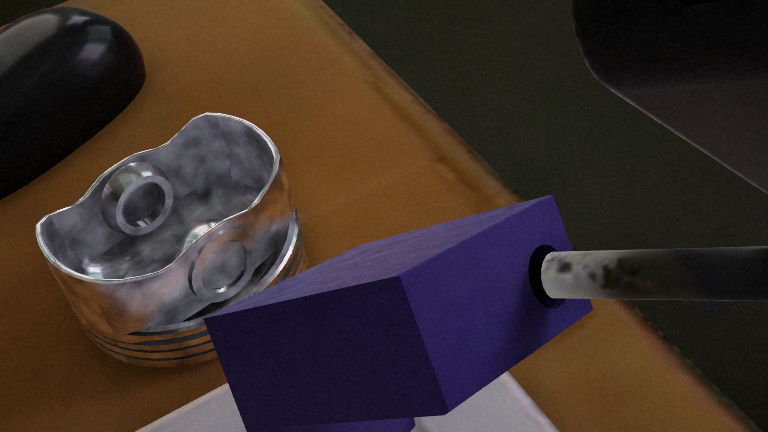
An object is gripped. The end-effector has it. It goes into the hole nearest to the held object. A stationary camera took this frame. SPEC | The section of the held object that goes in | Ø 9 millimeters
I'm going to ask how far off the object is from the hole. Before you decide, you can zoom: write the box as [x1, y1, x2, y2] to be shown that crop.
[440, 152, 720, 432]
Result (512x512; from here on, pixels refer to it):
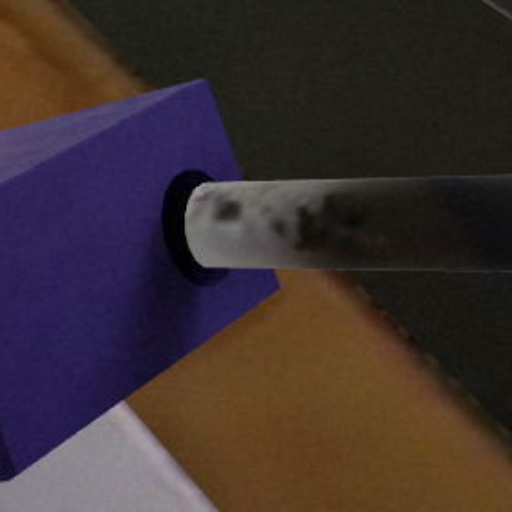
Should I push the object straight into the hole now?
Not yet. Swing the object's tail end 8 degrees up in the image, pivoting on its leading end. Shift the object 2.4 mm farther from the camera. Then slide it straight in.
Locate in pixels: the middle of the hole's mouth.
[199, 227]
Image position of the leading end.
[207, 225]
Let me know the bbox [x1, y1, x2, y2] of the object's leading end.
[182, 182, 231, 267]
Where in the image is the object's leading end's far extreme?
[231, 220]
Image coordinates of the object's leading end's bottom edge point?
[210, 268]
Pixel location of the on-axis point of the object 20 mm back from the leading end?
[378, 223]
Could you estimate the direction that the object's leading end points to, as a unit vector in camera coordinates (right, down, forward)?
[-0.71, 0.05, 0.70]
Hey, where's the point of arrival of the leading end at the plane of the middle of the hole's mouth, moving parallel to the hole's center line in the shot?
[185, 229]
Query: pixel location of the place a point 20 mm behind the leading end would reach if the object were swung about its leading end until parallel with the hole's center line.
[371, 194]
